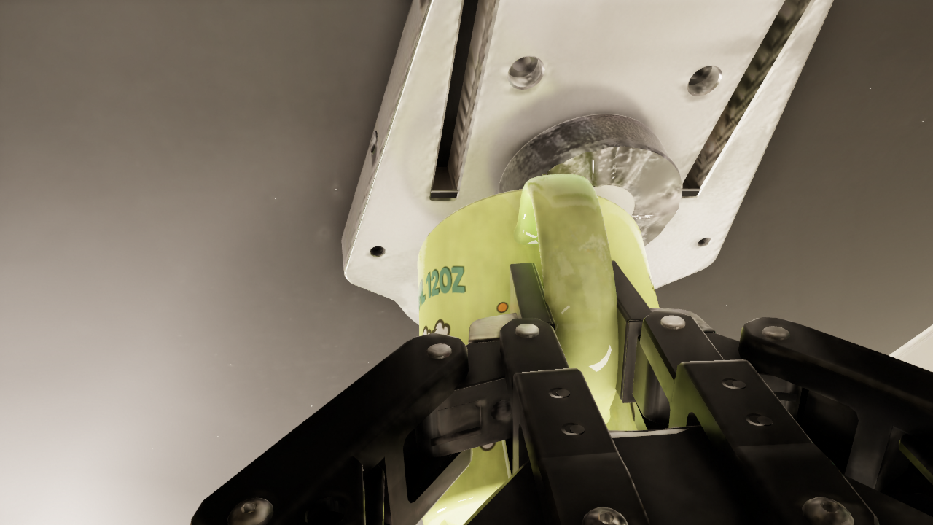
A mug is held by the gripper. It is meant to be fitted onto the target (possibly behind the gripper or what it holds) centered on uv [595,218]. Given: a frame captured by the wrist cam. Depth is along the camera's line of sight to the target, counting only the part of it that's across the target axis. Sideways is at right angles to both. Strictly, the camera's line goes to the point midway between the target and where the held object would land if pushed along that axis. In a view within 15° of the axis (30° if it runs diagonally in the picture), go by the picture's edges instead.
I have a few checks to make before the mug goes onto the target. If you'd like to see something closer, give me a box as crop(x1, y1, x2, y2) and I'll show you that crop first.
crop(290, 45, 770, 525)
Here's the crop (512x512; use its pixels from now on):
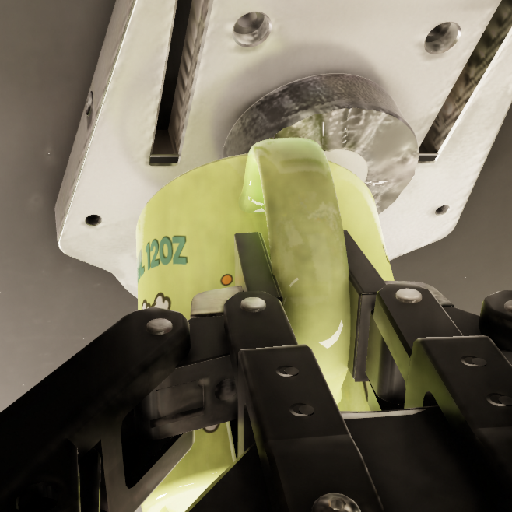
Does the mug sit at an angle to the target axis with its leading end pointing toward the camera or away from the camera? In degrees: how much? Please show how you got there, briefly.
Leading end at (254, 229)
10 mm back along its center line: (257, 252)
If it were straight, that would be at (261, 250)
The difference has a component of 0.7 px away from the camera
At about 1.68 px/mm, that's 0.7 / 1.68 = 0.4 mm
Its tail end leans asin(0.4 / 10) = 2° that way, so its leading end points toward the camera
So: 2 deg toward
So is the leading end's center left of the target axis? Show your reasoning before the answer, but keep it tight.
Leading end at (254, 229), target at (325, 185)
Gap along the axis ≈ 11.3 mm
Pushed straight on, it lands at (247, 206)
Its miss has a component of 81.2 px left
Scale that way ≈ 2.72 px/mm
Offset = 81.2 / 2.72 = 29.9 mm
So: Yes
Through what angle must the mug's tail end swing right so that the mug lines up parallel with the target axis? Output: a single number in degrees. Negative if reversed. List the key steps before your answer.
Leading end at (254, 229)
10 mm back along its center line: (257, 252)
If it were straight, that would be at (261, 250)
The difference has a component of 4.6 px left
At about 2.84 px/mm, that's 4.6 / 2.84 = 1.6 mm
Its tail end leans asin(1.6 / 10) = 9° that way, so its leading end points right
So: 9
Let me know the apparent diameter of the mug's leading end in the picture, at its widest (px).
240
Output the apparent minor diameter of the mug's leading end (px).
135
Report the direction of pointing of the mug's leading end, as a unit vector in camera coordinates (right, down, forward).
[-0.05, -0.82, 0.57]
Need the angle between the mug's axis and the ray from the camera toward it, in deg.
56
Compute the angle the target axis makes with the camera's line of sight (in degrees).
51
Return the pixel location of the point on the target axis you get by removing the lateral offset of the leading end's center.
(335, 207)
